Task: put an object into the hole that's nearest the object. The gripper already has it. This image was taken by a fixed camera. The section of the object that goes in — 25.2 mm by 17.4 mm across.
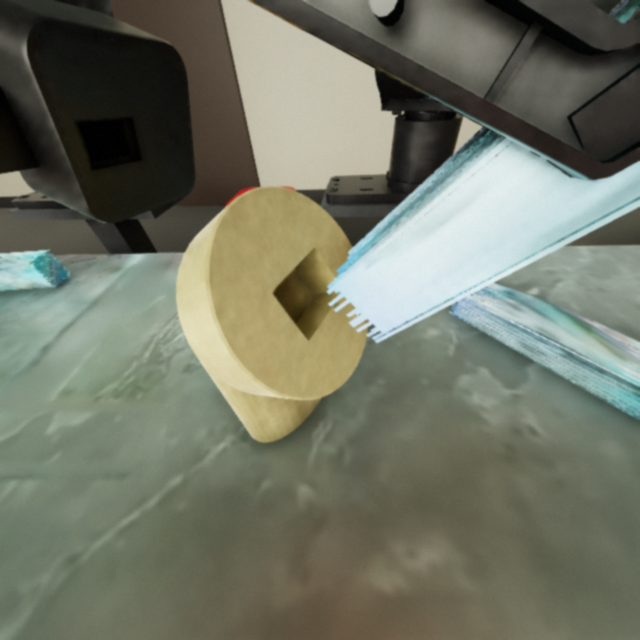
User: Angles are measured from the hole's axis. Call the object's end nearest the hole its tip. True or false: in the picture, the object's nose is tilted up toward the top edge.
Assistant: False
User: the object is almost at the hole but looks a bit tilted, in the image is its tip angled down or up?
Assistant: its tip is angled down.
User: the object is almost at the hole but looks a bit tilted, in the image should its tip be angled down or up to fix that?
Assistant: its tip should be angled up.
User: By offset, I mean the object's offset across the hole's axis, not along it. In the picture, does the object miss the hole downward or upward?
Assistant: It misses downward in the picture.
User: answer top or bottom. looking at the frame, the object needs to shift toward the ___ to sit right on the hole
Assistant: top
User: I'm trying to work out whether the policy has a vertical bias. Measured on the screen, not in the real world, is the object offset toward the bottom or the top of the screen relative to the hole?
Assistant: Bottom
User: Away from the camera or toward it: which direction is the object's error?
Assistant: Toward the camera.
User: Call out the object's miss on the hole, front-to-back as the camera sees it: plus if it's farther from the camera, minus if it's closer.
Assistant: -4.1 mm
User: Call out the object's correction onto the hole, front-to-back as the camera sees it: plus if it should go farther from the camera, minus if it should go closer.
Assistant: +4.1 mm
